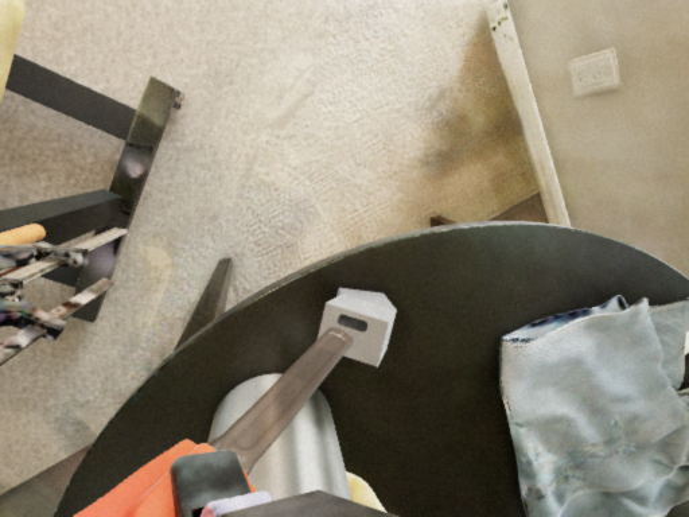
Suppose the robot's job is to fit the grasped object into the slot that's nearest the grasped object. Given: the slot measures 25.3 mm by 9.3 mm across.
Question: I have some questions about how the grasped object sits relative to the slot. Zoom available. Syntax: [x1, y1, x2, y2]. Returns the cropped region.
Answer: [290, 250, 430, 390]
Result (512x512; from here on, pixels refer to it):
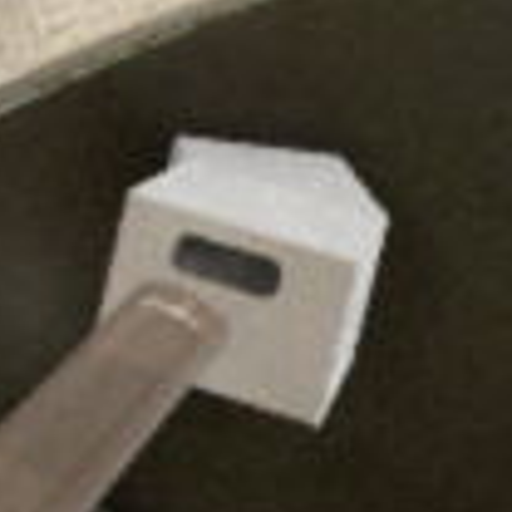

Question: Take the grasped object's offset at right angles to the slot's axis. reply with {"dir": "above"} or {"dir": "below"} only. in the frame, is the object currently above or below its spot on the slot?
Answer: {"dir": "below"}

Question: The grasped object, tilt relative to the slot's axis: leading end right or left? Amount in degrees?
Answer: left, 1°

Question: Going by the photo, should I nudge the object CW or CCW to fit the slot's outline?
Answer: Nudge it 13° CCW.

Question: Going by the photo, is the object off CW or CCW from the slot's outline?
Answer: It's off 13° CW.

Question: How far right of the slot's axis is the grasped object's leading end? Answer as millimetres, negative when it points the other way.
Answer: -7

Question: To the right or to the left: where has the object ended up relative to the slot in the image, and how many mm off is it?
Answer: To the left, 7 mm

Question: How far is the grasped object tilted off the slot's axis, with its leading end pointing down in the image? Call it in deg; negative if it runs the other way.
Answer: -1

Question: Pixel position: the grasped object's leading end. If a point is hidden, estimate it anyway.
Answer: (192, 306)

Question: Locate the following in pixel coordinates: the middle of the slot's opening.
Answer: (226, 265)

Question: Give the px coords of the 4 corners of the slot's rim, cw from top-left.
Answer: (178, 229), (285, 262), (275, 302), (168, 268)

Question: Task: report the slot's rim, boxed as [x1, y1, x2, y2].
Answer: [168, 229, 285, 302]

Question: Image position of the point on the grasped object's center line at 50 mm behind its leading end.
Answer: (125, 378)

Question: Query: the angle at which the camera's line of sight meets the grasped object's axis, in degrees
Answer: 21°

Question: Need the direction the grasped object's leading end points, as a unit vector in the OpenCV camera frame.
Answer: [0.25, -0.07, 0.97]

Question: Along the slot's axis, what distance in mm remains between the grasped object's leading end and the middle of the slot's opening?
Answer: Can't tell exactly from this far: roughly 0 to 16 mm. A closer look would settle it.

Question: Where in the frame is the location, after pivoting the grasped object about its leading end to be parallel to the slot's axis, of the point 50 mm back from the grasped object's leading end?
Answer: (122, 373)

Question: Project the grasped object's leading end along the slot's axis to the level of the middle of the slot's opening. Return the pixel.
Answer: (194, 304)
